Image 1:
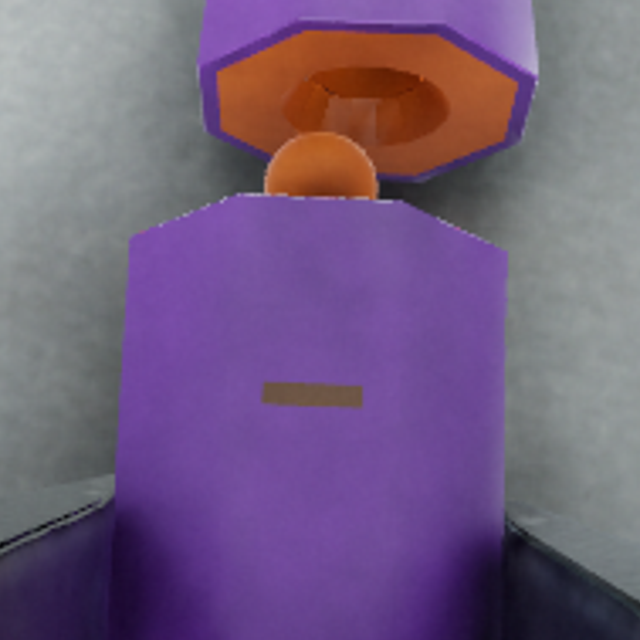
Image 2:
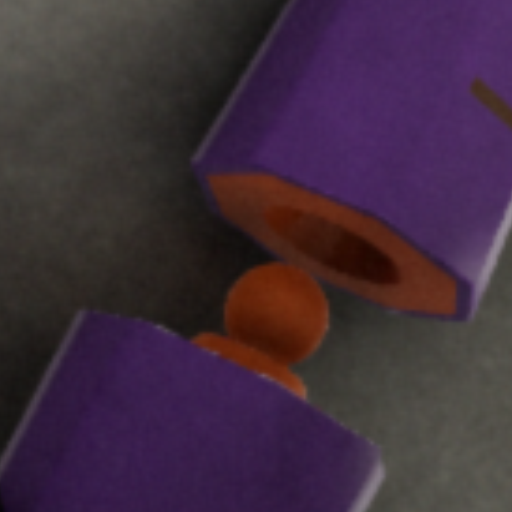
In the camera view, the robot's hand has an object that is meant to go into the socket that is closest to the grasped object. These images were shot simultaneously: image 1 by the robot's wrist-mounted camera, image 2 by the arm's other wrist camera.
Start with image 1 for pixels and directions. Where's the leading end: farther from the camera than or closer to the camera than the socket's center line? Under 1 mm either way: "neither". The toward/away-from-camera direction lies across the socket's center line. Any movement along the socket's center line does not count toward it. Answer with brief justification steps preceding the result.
Image 1: leading end at [322, 138], socket at [365, 107]
Image 2: leading end at [299, 270], socket at [333, 245]
Let g be the gap along the axis, d the offset away from image 1's camera, and s the offset to the right in image 1
s ≈ -4.2 mm
In image 1 it looks 3.3 mm out along the axis: 0.88 g + 0.47 d + 0.01 s = 3.3
In image 2 it looks -2.0 mm across the axis (right is positive): -0.52 d + 0.85 s = -2.0
Solving: g = 5.4 mm, d = -3.0 mm
Answer: Closer

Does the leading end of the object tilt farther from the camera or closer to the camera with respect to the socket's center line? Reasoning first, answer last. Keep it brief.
If it were straight, the object would be seen about 63° from end-on
It's seen about 61° from end-on
Its back end leans 63 - 61 = 2° closer to the camera, so its leading end points farther from the camera
Answer: Farther
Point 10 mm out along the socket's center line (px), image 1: [363, 194]
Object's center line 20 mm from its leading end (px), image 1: [315, 323]
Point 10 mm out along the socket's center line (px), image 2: [292, 324]
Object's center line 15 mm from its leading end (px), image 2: [235, 394]
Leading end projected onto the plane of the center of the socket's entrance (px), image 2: [322, 227]
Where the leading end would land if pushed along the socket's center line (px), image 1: [324, 91]
